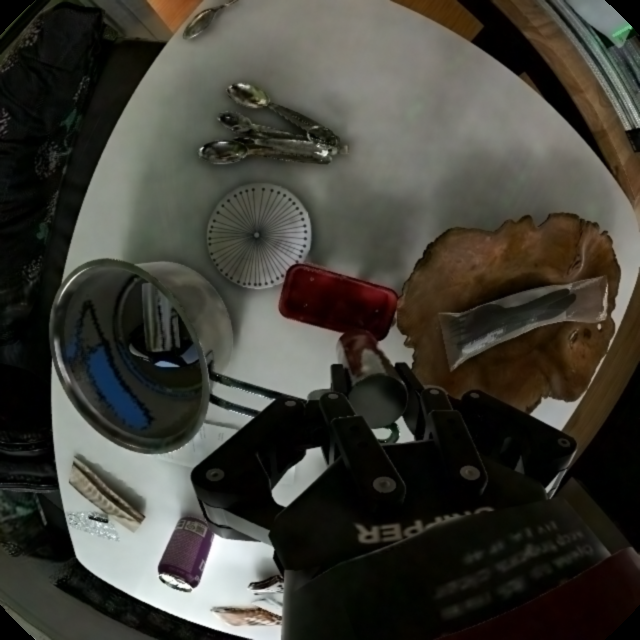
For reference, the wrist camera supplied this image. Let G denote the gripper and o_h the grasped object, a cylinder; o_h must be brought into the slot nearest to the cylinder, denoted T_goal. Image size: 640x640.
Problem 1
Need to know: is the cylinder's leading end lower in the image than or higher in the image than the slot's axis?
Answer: lower

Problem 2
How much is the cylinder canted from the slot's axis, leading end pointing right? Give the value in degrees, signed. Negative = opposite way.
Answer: -0.5

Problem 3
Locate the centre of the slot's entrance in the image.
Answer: (339, 303)

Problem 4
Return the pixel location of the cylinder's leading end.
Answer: (357, 349)

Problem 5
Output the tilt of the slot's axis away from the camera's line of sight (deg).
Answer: 11.6 deg

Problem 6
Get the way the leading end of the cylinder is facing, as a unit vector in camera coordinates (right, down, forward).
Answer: [-0.01, -0.24, 0.97]

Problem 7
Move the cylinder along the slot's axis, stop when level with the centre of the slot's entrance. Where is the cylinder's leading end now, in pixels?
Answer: (351, 334)
